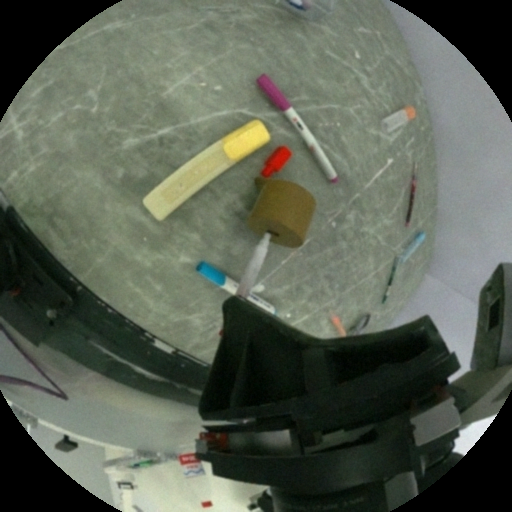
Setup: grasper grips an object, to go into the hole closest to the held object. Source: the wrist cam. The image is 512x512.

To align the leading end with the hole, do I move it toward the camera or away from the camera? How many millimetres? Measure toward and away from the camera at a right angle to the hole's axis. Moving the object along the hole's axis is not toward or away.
Can't tell exactly from this view: probably between 2.0 mm toward and 8.0 mm away. I'd look again from closer, or from another side.
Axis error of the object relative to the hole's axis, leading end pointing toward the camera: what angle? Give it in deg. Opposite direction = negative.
-3
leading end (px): (269, 230)
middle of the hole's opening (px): (274, 233)
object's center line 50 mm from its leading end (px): (243, 290)
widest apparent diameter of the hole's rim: 11 px
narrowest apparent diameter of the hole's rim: 4 px
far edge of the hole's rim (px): (273, 235)
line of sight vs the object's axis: 66 degrees
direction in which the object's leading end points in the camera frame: [0.39, -0.88, 0.27]
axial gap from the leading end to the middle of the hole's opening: 0.5 mm
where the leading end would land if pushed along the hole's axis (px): (269, 229)
